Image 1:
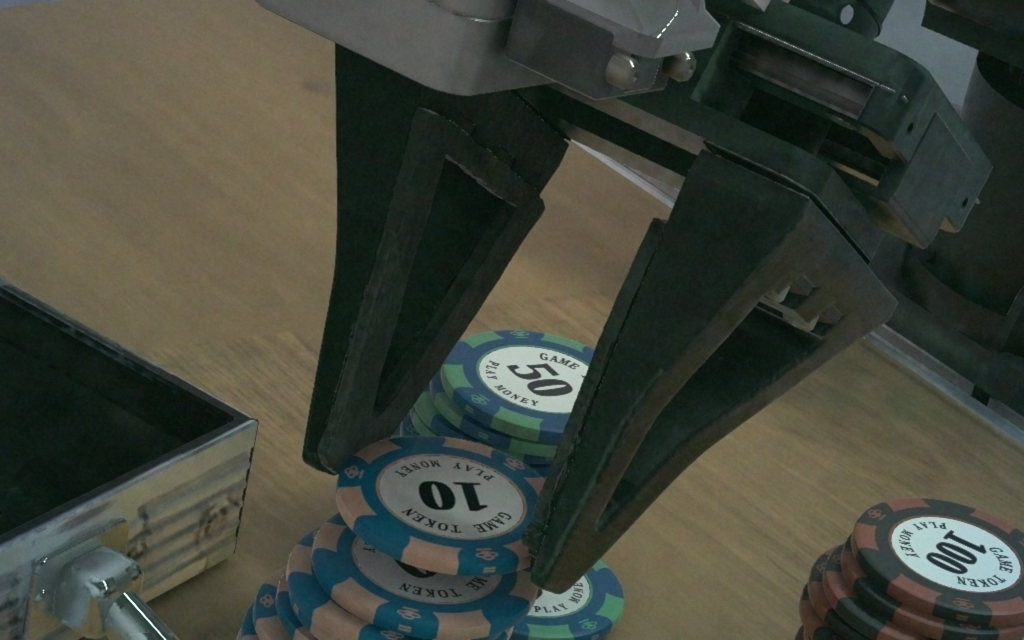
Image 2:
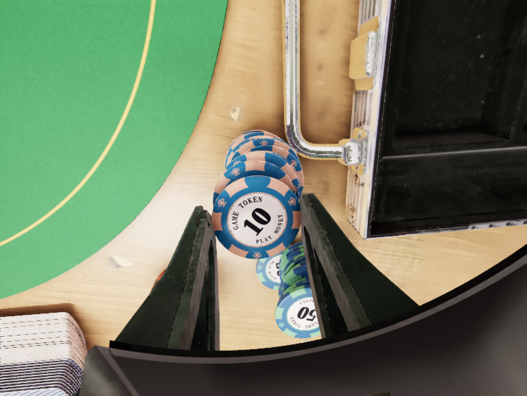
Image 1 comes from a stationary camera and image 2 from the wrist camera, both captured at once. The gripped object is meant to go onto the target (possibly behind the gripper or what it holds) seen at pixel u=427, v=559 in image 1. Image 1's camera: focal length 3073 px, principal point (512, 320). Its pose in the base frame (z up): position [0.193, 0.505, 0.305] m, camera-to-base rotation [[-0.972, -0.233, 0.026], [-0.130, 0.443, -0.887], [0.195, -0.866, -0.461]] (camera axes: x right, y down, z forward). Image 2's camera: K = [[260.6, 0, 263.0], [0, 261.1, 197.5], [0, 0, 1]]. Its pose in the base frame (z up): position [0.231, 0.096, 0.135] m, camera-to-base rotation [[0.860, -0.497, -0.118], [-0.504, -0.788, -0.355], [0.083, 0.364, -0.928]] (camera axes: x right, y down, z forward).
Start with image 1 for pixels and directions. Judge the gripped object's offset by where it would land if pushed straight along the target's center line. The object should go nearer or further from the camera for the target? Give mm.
Nearer, 3.5 mm.
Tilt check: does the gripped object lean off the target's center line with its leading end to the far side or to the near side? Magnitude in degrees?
far side, 1.3 degrees
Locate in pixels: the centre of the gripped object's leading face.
(448, 511)
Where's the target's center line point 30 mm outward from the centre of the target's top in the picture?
(459, 412)
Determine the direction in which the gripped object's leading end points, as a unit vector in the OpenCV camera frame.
[-0.18, 0.86, 0.48]
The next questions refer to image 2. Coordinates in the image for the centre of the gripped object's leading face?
(257, 217)
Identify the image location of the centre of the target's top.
(254, 202)
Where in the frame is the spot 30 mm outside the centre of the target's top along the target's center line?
(259, 233)
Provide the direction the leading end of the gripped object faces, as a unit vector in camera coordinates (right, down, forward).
[-0.08, -0.34, 0.94]
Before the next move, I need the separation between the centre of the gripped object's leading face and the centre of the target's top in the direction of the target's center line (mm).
8.3 mm
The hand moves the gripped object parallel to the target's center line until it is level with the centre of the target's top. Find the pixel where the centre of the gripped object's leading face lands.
(255, 210)
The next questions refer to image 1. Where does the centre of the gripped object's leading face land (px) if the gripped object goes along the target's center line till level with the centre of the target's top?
(439, 551)
